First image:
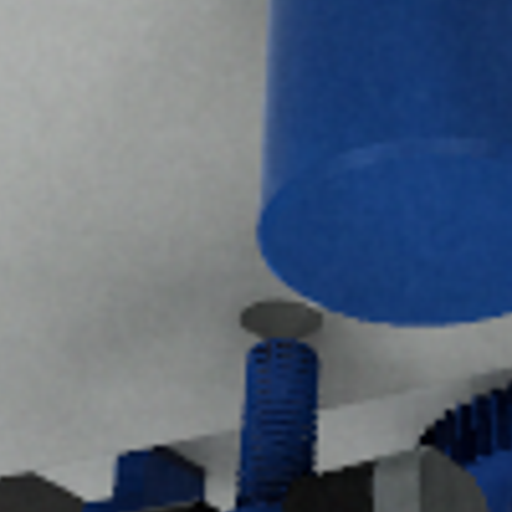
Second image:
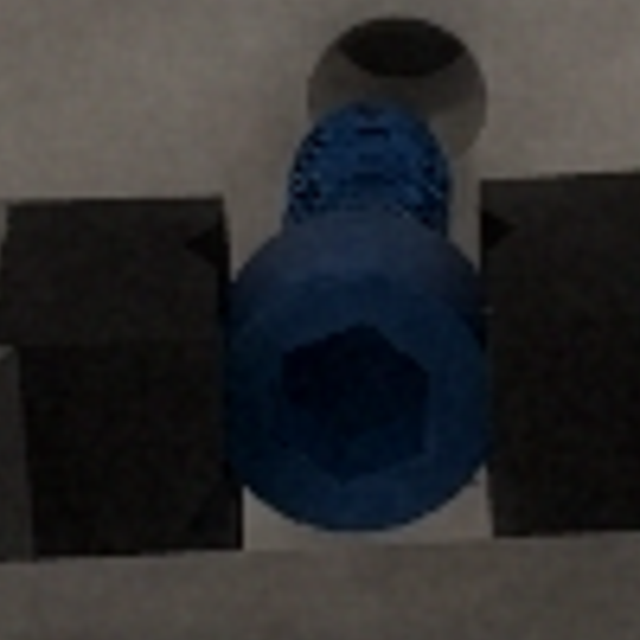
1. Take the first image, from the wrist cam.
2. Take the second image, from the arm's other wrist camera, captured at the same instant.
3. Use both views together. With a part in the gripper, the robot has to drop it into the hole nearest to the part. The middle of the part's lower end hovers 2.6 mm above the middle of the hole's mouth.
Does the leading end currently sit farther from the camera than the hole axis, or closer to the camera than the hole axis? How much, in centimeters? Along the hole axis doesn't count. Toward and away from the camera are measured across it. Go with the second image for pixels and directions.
Farther, 0.32 cm
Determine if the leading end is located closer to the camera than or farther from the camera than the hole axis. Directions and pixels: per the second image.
Farther
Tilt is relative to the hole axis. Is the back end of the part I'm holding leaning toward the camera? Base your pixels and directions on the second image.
Yes.
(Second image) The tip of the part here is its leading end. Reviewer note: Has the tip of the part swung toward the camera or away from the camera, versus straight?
The tip has swung 3° away from the camera.
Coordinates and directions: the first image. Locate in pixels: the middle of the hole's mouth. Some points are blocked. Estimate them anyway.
[281, 321]
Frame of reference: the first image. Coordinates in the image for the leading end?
[283, 357]
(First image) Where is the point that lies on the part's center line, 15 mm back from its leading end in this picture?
[276, 481]
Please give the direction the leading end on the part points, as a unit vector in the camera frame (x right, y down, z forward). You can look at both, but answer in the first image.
[0.07, -0.82, 0.57]
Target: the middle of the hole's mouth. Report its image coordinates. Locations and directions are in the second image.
[397, 101]
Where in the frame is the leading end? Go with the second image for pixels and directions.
[371, 177]
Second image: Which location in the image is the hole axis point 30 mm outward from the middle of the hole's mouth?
[385, 365]
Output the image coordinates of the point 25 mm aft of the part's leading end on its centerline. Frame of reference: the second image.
[357, 376]
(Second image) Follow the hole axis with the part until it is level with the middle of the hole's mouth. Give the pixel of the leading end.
[372, 157]
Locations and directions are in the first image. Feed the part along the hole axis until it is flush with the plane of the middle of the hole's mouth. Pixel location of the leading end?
[284, 336]
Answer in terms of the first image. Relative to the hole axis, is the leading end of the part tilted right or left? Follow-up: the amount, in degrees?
Right, 2°
